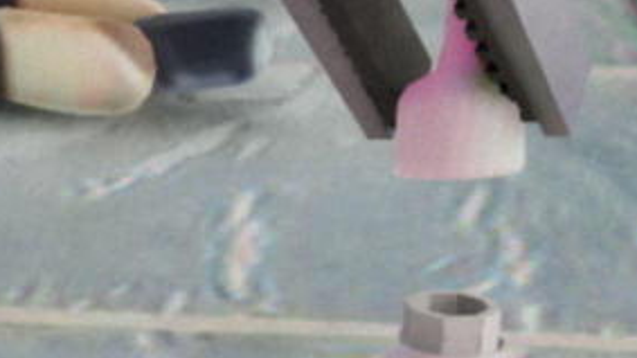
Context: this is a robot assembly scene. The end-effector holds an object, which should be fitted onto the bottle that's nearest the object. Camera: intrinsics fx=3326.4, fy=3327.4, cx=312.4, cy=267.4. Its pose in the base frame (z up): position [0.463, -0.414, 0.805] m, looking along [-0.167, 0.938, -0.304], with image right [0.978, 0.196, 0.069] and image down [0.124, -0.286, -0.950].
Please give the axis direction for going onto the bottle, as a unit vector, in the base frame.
[0.00, 0.00, -1.00]
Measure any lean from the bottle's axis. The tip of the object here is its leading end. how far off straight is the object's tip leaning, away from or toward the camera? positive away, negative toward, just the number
-5°
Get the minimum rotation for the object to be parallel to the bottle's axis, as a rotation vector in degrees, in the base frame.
[4, 3, 0]
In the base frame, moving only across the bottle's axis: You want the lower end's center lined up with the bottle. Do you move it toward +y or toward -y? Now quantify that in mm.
2.2 mm +y
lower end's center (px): (457, 175)
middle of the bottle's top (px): (452, 304)
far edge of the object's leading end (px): (458, 162)
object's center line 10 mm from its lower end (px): (460, 98)
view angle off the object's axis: 79°
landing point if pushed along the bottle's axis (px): (445, 308)
